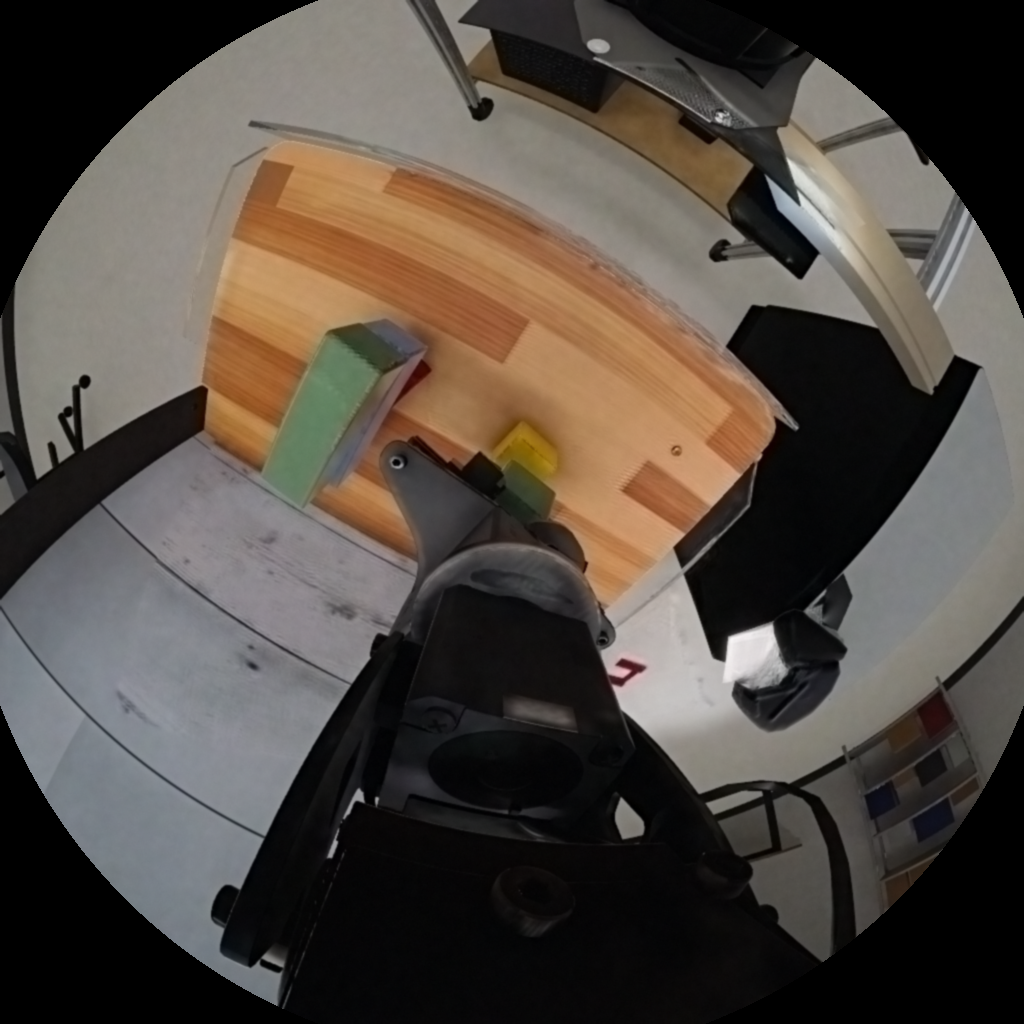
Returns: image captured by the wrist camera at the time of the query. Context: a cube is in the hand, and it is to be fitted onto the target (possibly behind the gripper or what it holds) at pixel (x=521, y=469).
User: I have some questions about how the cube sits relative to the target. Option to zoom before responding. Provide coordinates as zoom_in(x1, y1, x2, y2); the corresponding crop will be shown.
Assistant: zoom_in(450, 390, 600, 540)
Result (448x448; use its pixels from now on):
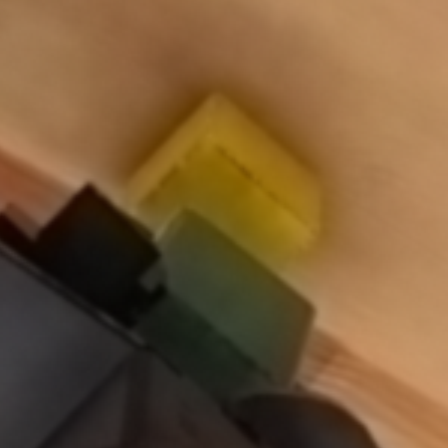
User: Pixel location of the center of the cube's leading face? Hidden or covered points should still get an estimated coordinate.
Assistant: (201, 312)
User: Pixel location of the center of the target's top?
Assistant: (213, 235)
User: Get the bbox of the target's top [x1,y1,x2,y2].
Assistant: [104, 133, 323, 330]
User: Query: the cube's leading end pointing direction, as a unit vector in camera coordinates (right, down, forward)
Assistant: [0.24, -0.49, 0.84]
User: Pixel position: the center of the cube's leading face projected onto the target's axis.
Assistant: (199, 313)
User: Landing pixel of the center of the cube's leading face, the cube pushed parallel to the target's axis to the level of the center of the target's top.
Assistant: (214, 234)
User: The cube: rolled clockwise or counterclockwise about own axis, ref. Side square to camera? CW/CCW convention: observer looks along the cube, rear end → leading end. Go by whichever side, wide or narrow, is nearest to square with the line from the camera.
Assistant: Clockwise
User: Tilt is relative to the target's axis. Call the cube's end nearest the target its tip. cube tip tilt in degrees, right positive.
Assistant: 8.8
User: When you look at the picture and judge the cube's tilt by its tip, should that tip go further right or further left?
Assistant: The tip should go further left.
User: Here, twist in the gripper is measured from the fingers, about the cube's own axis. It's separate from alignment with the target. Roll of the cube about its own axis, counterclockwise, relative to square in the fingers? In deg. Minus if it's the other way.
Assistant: 5.3
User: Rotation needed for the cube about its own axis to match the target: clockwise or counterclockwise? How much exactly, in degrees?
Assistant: Clockwise, 5.6 degrees
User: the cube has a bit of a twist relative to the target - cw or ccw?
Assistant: ccw
